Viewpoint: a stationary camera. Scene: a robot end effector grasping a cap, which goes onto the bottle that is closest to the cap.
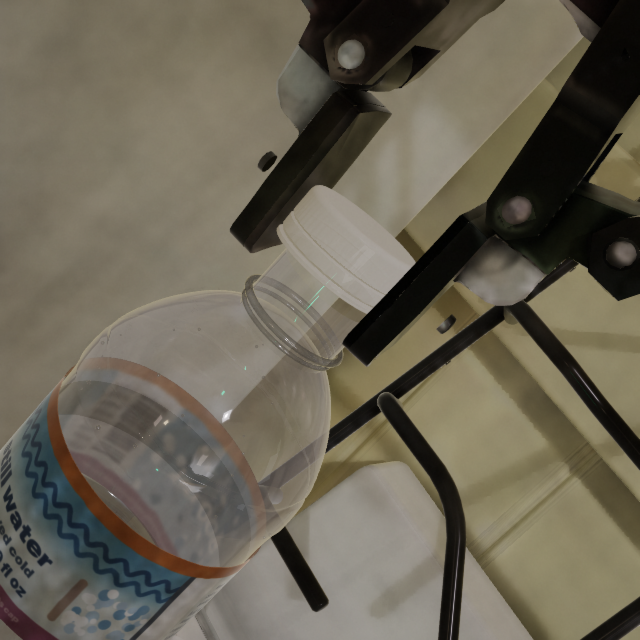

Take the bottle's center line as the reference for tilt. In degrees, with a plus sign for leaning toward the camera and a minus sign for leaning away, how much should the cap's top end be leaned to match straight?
+3°

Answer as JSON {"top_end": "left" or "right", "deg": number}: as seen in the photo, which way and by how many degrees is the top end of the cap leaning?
{"top_end": "left", "deg": 3}

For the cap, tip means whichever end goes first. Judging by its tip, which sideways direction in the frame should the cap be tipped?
Left

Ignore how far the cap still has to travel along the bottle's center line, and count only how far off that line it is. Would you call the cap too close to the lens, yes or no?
Yes

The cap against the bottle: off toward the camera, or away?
toward the camera

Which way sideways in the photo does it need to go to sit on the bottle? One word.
right

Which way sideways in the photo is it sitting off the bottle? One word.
left

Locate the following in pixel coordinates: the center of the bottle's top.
(297, 316)

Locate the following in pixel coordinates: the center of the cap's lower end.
(330, 271)

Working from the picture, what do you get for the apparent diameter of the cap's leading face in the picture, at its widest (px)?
138

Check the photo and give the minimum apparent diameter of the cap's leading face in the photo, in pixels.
29

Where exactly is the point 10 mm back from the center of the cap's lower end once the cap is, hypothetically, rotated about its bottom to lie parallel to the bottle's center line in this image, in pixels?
(362, 236)

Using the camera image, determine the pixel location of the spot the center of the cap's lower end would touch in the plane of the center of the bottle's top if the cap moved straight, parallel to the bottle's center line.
(280, 326)

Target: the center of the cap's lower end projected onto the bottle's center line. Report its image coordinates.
(344, 265)
